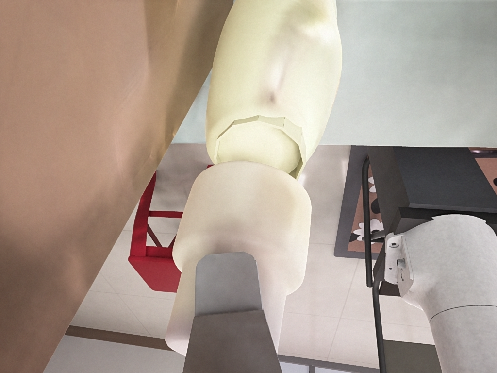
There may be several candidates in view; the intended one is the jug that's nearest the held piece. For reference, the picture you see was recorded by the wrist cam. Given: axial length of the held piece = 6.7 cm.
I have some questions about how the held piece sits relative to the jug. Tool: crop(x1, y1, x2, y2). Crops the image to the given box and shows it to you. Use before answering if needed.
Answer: crop(150, 70, 370, 290)
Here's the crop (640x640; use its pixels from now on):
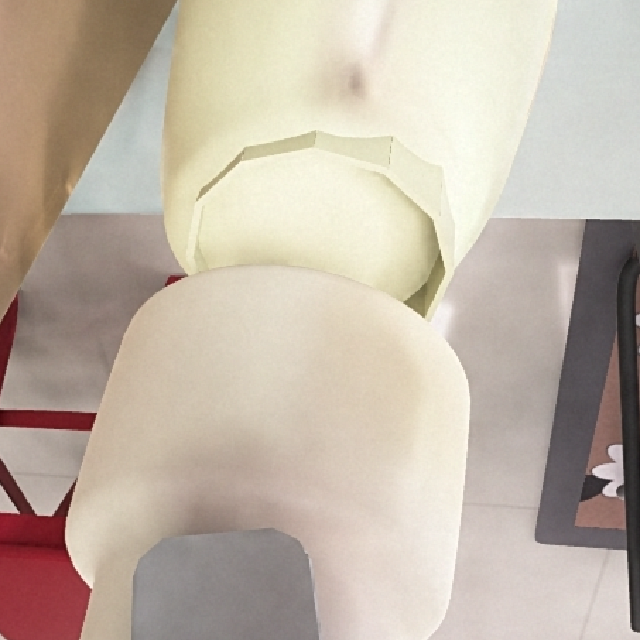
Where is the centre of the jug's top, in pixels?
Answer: (317, 264)
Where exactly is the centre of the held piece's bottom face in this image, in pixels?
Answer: (293, 385)
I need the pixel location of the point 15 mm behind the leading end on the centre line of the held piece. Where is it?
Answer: (277, 460)
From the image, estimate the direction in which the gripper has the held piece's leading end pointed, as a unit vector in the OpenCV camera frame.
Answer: [0.17, -0.75, 0.64]
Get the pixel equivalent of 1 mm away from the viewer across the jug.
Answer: 4.0
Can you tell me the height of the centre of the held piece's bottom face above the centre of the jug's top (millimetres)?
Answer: 31.3
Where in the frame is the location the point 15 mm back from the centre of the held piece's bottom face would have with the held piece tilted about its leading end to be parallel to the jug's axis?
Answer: (279, 456)
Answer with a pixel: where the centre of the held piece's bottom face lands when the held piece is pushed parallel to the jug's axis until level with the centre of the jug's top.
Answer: (317, 265)
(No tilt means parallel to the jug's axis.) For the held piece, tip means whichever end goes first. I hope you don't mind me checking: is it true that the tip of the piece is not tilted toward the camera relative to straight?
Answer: No
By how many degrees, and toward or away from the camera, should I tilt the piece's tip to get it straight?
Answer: 5 degrees, away from the camera.
